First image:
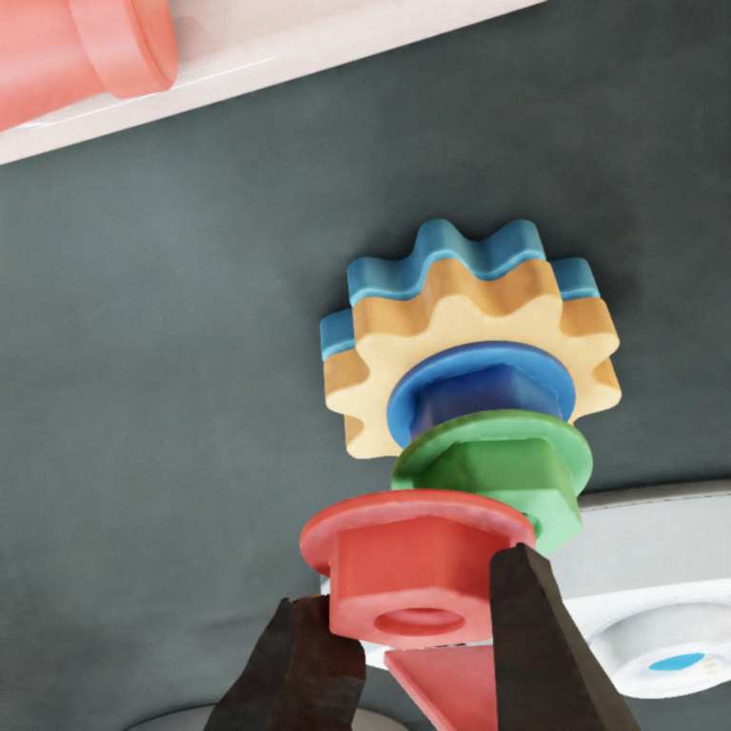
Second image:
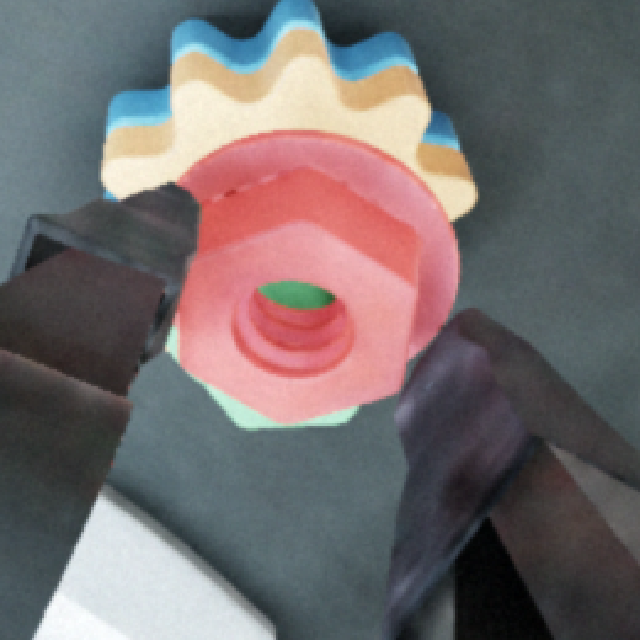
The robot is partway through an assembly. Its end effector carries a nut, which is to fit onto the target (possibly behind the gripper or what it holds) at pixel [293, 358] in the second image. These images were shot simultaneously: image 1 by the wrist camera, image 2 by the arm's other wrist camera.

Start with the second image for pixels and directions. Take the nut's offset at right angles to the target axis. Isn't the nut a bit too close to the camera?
Yes
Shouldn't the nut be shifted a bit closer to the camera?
No
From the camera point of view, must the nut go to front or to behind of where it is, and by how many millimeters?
To behind, 18.4 mm
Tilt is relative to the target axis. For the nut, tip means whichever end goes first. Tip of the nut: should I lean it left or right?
Left.
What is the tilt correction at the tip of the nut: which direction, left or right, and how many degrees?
Left, 9°
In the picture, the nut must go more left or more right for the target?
More left
